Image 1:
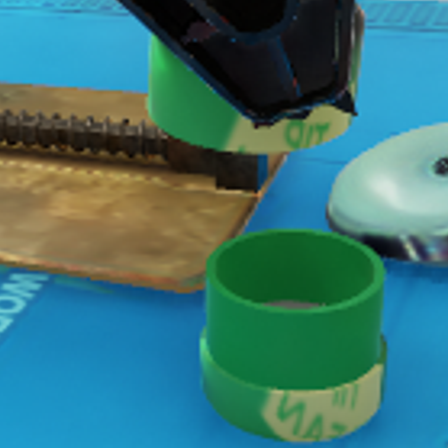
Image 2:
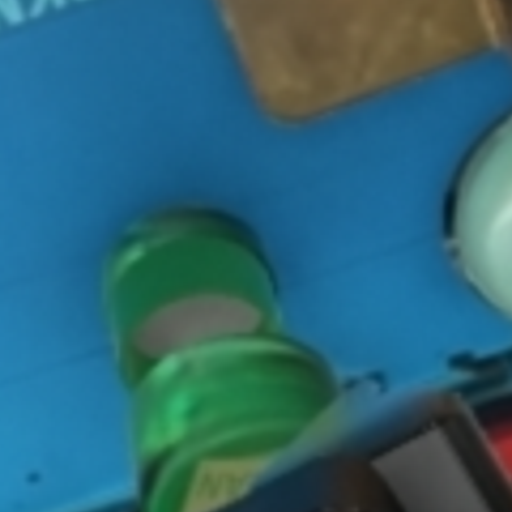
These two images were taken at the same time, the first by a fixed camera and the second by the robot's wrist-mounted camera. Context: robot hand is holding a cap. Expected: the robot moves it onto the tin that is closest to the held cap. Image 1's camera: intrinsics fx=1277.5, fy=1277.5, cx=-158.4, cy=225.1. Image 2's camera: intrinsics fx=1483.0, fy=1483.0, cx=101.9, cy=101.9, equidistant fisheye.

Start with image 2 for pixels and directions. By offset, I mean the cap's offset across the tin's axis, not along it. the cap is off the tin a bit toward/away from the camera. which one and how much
toward, 8.5 mm

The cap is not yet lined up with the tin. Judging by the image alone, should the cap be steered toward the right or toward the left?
Toward the left

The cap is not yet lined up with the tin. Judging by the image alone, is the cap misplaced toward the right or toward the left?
Toward the right

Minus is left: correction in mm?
-2.8 mm

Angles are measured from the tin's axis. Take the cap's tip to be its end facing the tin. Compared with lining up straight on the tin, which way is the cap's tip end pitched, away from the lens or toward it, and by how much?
Toward the lens, 4°

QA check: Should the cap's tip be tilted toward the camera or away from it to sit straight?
The tip should be tilted 4° away from the camera.
